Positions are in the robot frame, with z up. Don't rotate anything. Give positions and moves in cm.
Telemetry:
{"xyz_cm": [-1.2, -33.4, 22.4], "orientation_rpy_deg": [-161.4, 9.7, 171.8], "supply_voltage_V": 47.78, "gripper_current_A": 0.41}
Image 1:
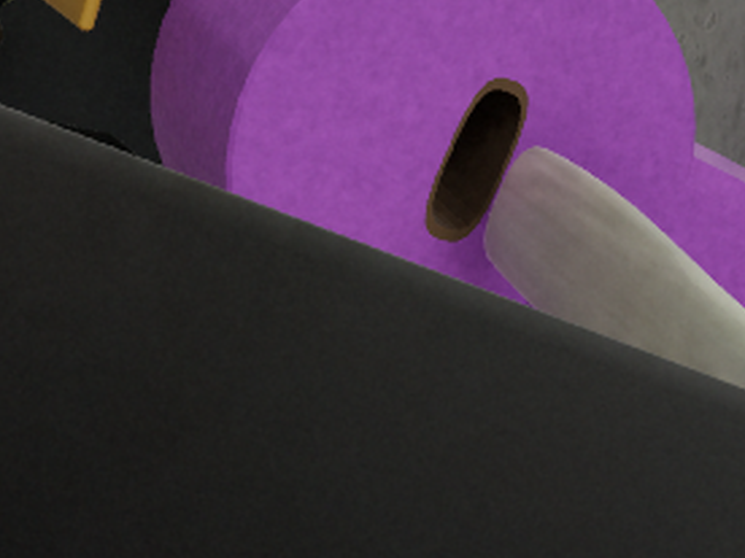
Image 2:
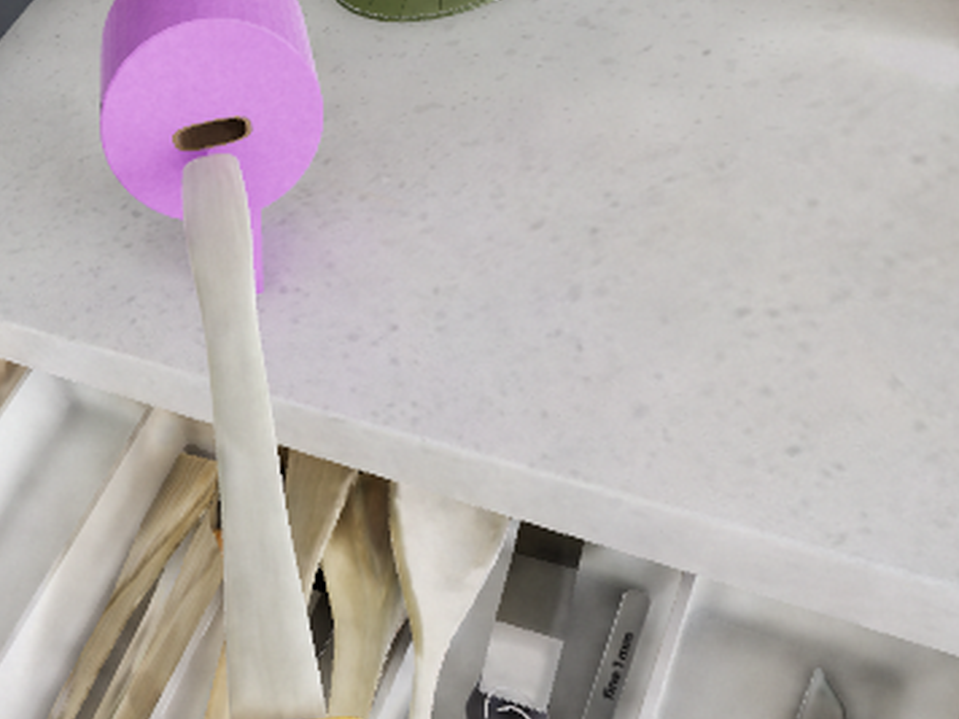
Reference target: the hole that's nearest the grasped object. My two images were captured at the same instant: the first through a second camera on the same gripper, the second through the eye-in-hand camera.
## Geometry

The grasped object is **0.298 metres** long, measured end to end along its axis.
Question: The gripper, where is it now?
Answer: [-1.2, -33.4, 22.4]
